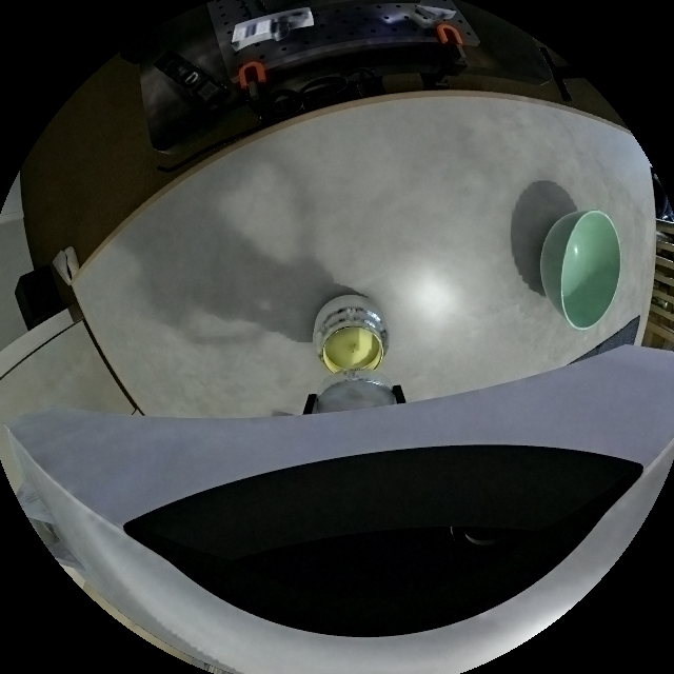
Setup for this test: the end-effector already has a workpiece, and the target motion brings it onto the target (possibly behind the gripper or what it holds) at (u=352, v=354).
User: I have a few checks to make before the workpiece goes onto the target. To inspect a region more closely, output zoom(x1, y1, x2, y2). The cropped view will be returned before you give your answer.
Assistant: zoom(250, 290, 430, 470)
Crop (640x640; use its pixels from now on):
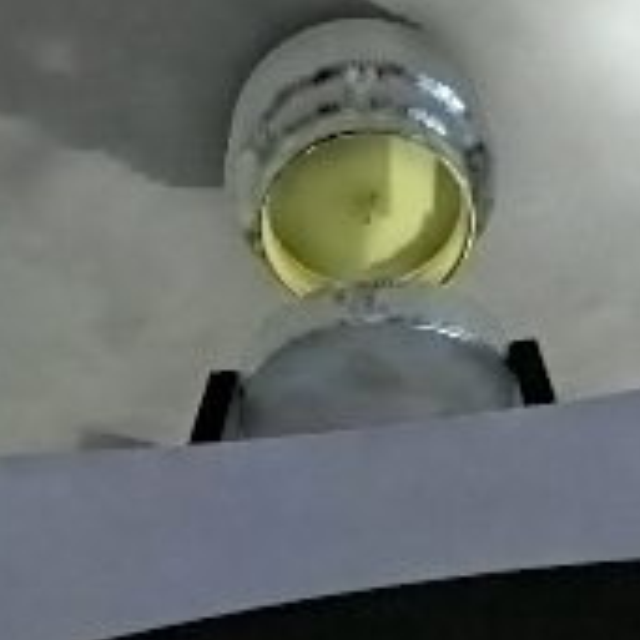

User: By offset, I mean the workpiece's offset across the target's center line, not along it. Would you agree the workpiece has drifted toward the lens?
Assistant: No

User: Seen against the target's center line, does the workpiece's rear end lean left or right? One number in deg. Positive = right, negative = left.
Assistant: -1

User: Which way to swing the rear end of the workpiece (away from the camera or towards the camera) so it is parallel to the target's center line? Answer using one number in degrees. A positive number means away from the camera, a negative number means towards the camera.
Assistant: -11

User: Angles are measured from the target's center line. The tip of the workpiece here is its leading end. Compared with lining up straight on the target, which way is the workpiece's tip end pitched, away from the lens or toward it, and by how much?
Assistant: Toward the lens, 11°

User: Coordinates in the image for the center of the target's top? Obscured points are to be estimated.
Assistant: [366, 229]

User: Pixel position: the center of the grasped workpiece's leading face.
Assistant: [377, 373]

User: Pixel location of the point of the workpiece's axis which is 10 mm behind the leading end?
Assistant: [379, 407]

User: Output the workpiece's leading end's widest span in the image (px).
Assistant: 273 px

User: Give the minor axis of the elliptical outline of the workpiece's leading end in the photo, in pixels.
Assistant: 171 px

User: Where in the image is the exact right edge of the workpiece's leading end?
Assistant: [512, 361]

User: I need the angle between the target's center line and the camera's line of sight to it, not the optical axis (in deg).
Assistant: 30 deg

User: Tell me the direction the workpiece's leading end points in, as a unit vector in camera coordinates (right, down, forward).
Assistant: [0.01, -0.61, 0.79]

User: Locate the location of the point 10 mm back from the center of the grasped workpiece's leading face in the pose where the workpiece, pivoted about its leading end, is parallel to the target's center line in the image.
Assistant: [379, 401]

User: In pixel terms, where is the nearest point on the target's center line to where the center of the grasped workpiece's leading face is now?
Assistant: [375, 323]

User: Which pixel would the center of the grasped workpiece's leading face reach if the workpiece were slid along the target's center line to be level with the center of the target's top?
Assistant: [369, 275]
